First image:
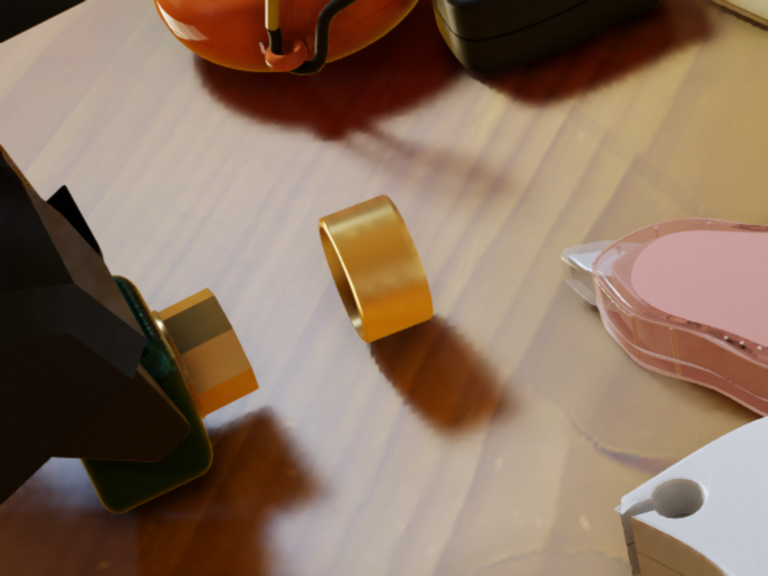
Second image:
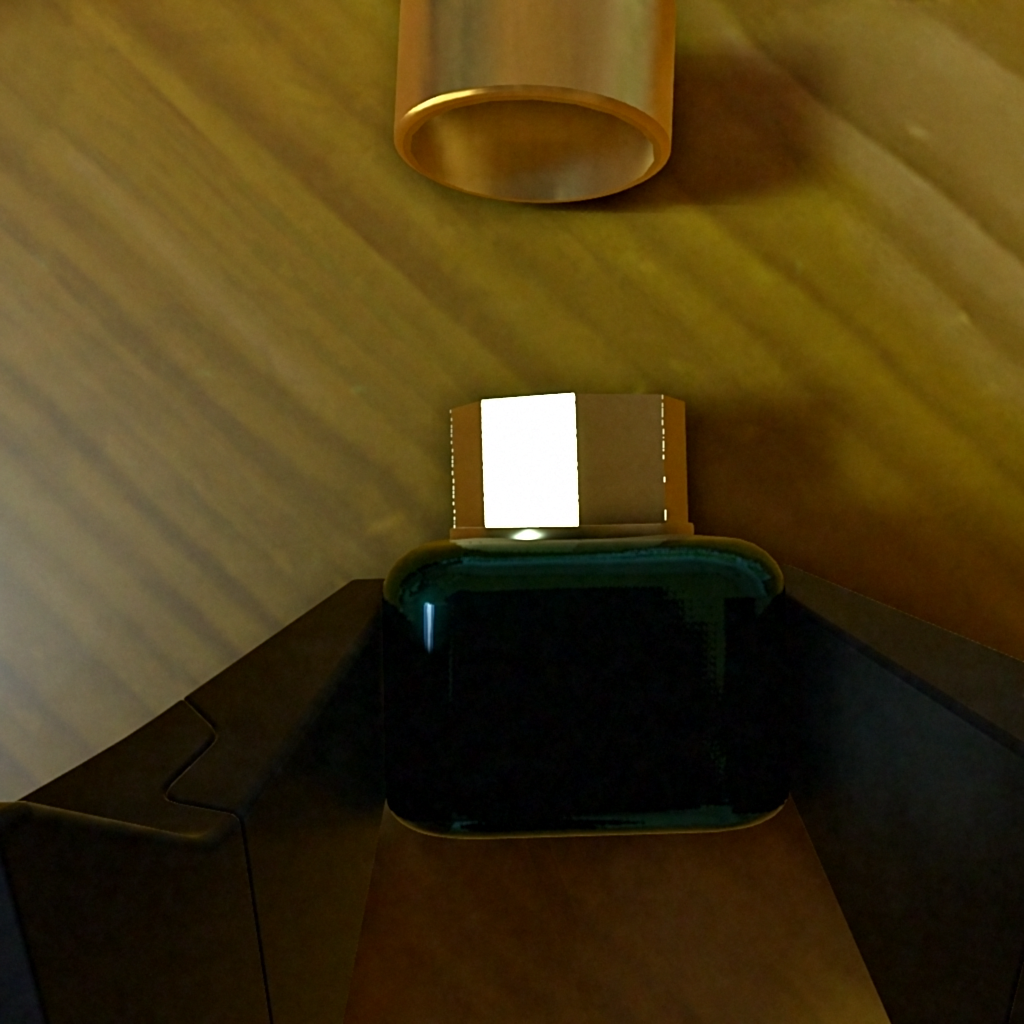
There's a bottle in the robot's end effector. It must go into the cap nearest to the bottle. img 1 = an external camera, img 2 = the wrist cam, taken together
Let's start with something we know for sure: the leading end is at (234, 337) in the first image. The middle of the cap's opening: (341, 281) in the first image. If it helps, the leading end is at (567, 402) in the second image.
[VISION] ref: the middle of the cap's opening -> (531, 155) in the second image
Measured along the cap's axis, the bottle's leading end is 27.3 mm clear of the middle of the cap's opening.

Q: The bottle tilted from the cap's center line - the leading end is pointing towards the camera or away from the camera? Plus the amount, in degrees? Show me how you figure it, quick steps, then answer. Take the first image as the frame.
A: If it were straight, the bottle would be seen about 87° from end-on
It's seen about 86° from end-on
Its tail end leans 87 - 86 = 1° towards the camera, so its leading end points away from the camera
Answer: away, 1°
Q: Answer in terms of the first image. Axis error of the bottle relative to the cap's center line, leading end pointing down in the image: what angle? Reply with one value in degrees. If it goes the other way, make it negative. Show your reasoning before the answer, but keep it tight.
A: Leading end at (234, 337)
10 mm back along its center line: (194, 356)
If it were straight, that would be at (193, 353)
The difference has a component of 3.1 px down in the image
At about 4.48 px/mm, that's 3.1 / 4.48 = 0.7 mm
Its tail end leans asin(0.7 / 10) = 4° that way, so its leading end points up in the image
Answer: -4
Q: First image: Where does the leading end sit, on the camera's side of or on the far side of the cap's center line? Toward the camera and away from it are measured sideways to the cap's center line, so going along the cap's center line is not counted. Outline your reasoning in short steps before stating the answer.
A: The first image: leading end at (234, 337), cap at (341, 281)
The second image: leading end at (567, 402), cap at (531, 155)
Let g be the gap along the axis, d the offset away from the first image's camera, and s the offset downward in the first image
s ≈ 3.1 mm
In the first image it looks 26.7 mm out along the axis: 0.99 g + 0.11 d = 26.7
In the second image it looks 5.1 mm across the axis (right is positive): -0.8 d + 0.6 s = 5.1
Solving: g = 27.4 mm, d = -4.0 mm
Answer: camera's side
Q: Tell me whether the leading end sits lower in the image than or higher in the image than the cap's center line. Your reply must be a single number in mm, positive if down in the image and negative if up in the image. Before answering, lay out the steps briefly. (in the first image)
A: Leading end at (234, 337), cap at (341, 281)
Gap along the axis ≈ 27.3 mm
Pushed straight in, it lands at (348, 293)
Its miss has a component of 13.8 px down in the image
Scale that way ≈ 4.41 px/mm
Offset = 13.8 / 4.41 = 3.1 mm
Answer: 3.1
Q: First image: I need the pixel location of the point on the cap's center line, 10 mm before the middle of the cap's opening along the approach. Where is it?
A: (300, 297)
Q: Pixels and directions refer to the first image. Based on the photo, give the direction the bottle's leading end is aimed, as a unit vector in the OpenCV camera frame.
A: [0.89, -0.42, 0.15]
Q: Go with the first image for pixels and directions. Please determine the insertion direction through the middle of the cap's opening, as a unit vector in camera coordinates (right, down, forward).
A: [0.93, -0.36, 0.13]
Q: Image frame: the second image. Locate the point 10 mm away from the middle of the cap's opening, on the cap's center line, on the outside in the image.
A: (527, 244)
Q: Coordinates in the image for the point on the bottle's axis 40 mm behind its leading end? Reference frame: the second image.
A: (575, 768)
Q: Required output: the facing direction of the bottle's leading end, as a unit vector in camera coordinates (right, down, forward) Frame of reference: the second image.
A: [-0.02, -1.00, 0.01]
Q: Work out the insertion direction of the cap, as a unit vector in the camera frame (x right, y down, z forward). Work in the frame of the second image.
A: [0.04, -1.00, 0.05]
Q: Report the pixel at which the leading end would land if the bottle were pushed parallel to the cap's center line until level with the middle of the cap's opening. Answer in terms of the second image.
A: (577, 158)
